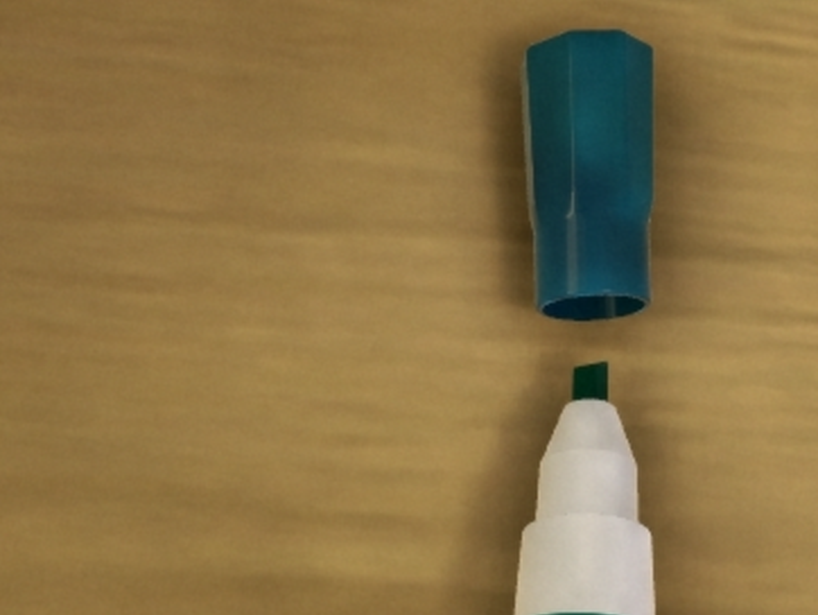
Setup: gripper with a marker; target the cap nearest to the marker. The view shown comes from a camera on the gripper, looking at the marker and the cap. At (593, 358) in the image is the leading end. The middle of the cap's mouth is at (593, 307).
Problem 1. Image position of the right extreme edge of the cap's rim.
(645, 304)

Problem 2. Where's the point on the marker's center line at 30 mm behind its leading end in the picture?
(588, 580)

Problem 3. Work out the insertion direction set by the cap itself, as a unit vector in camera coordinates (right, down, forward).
[-0.02, -1.00, 0.07]

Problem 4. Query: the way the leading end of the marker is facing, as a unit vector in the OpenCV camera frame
[0.07, -0.95, 0.31]

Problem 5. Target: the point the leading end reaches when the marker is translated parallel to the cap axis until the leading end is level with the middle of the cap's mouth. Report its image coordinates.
(592, 312)

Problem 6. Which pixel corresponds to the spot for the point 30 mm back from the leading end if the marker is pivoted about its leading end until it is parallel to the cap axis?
(601, 591)

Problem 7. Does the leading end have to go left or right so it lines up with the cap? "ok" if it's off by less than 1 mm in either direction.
ok

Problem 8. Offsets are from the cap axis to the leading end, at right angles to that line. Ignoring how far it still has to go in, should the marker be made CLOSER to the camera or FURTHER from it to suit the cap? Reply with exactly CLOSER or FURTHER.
CLOSER

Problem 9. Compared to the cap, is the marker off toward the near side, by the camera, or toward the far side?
Toward the far side, 3 mm.

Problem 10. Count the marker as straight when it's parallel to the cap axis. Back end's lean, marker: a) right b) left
b

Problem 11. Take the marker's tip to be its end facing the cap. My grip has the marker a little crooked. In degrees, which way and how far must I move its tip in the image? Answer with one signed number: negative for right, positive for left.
3°

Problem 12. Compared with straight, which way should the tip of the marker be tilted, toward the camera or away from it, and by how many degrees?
Toward the camera, 14°
